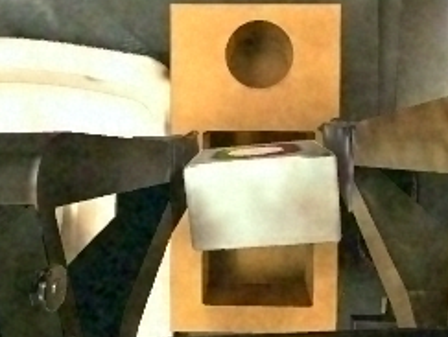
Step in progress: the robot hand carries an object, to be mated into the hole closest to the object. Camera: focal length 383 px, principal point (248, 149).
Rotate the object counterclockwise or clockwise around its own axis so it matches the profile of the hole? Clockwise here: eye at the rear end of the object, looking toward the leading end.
Clockwise
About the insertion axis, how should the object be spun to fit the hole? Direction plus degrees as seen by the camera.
CW 5°
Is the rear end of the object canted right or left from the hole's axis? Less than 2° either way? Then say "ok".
ok
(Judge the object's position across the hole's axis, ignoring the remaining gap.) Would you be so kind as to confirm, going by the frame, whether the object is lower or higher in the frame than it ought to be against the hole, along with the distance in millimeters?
Lower, 3.0 mm
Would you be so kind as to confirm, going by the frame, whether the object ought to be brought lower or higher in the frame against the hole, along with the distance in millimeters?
Higher, 3.0 mm
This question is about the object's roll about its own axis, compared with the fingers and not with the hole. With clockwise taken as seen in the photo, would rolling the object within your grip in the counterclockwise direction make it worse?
Yes
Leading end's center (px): (260, 175)
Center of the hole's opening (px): (258, 164)
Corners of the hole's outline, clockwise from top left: (202, 130), (315, 131), (314, 198), (202, 197)
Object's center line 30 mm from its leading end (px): (260, 198)
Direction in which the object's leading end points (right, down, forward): [0.02, -0.13, 0.99]
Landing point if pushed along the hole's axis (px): (259, 172)
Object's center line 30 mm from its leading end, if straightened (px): (262, 186)
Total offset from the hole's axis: 3.0 mm
